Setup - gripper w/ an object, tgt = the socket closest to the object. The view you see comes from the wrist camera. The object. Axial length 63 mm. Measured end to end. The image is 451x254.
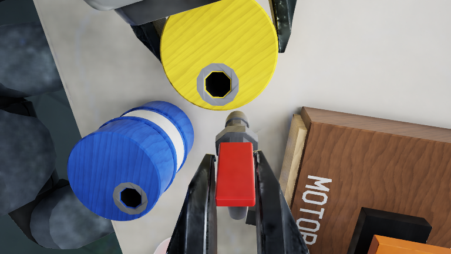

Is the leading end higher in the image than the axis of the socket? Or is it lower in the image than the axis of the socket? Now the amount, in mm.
16.2 mm lower
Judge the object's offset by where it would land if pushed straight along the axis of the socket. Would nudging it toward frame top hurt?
No
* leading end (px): [237, 118]
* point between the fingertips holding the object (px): [236, 151]
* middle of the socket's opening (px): [217, 85]
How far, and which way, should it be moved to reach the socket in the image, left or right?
10.7 mm left
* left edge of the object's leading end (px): [227, 118]
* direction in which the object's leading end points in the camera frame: [0.04, -0.60, 0.80]
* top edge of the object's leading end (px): [237, 109]
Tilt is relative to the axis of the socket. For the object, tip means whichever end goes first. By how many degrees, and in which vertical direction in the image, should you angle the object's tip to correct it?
19.9° down
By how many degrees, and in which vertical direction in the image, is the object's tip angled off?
19.9° up
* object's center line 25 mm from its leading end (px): [236, 150]
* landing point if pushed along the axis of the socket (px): [237, 116]
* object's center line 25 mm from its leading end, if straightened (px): [232, 133]
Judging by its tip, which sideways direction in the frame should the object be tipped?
Right
